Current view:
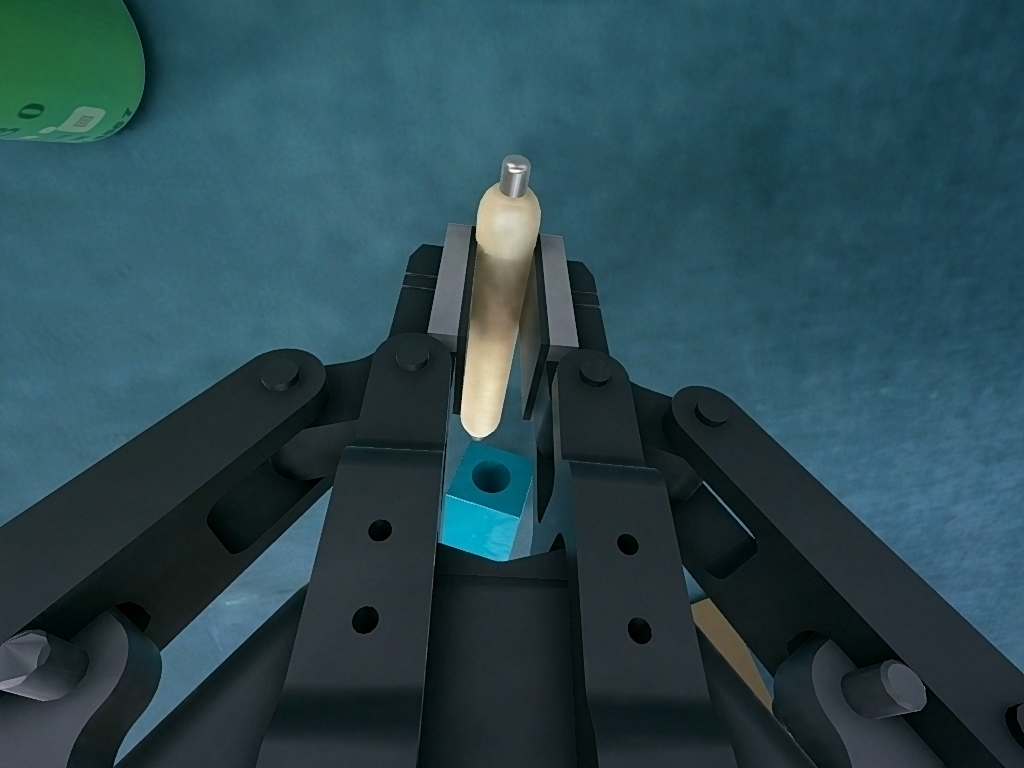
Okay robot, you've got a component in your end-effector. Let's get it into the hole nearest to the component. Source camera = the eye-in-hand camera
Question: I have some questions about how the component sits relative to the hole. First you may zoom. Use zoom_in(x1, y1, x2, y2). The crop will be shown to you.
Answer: zoom_in(360, 320, 590, 550)
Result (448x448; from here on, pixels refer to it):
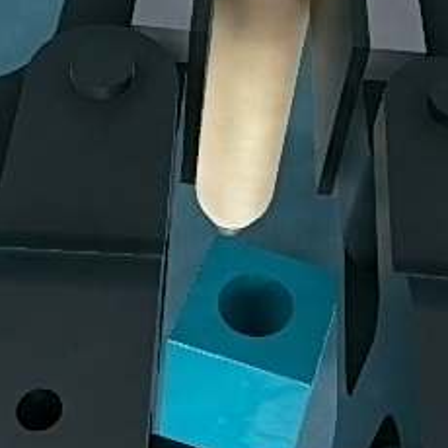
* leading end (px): [228, 228]
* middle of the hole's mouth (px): [255, 304]
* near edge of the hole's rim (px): [251, 336]
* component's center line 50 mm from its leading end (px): [256, 37]
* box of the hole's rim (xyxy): [217, 273, 293, 336]
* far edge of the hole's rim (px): [260, 274]
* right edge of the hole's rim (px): [293, 310]
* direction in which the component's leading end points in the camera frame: [-0.13, 0.60, 0.79]
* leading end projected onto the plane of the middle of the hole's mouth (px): [219, 292]
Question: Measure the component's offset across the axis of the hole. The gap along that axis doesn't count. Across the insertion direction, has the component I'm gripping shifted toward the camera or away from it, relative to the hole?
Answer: It has shifted away from the camera.
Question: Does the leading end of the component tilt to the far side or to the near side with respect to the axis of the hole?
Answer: far side
